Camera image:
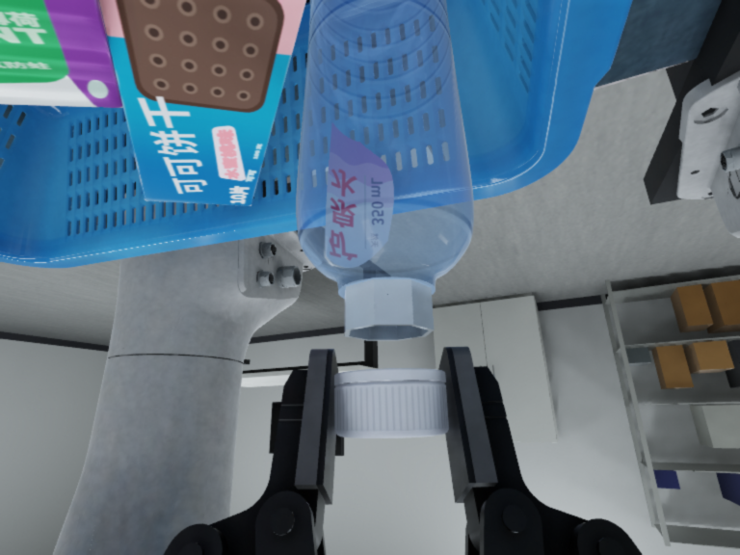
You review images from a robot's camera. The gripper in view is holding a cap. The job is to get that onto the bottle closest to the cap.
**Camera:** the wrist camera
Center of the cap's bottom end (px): [389, 373]
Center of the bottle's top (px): [388, 333]
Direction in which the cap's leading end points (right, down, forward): [-0.02, -0.95, 0.32]
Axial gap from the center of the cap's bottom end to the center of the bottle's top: 11.4 mm
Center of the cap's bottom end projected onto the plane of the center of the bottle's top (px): [388, 335]
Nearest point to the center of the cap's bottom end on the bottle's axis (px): [389, 372]
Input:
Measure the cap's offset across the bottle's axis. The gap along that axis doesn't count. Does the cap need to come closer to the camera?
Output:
Yes.
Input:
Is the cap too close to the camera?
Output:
No.
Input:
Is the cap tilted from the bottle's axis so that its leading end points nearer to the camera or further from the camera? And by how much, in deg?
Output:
0°
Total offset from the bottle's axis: 4.0 mm
